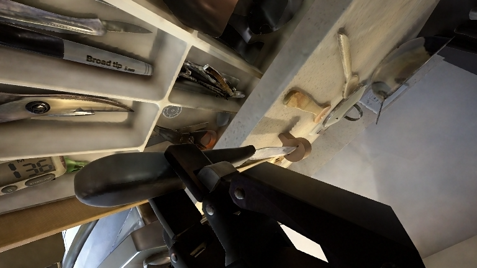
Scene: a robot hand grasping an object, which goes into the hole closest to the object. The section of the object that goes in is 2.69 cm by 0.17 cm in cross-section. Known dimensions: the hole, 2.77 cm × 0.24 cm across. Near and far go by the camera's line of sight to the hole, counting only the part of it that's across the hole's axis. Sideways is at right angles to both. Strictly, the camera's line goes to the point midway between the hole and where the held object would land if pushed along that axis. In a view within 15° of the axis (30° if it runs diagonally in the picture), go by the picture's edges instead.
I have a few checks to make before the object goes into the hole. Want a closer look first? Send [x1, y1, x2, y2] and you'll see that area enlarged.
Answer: [220, 110, 320, 210]
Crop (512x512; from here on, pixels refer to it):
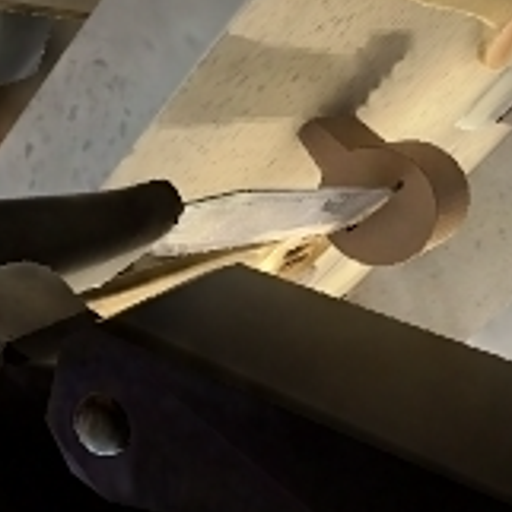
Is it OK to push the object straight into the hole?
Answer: Not yet. Tilt the object's back end 2.9° down in the image, pivoting on its leading end. Roll it 4.6° counterclockwise, as seen from its back end. Then guide it straight in.
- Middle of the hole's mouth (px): [373, 206]
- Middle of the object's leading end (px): [370, 208]
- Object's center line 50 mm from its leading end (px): [314, 218]
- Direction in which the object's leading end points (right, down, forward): [0.60, 0.01, 0.80]
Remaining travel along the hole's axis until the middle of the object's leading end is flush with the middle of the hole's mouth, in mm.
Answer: Hard to tell from this far: probably 0 to 22 mm. A closer look would settle it.
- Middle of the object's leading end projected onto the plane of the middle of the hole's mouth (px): [373, 207]
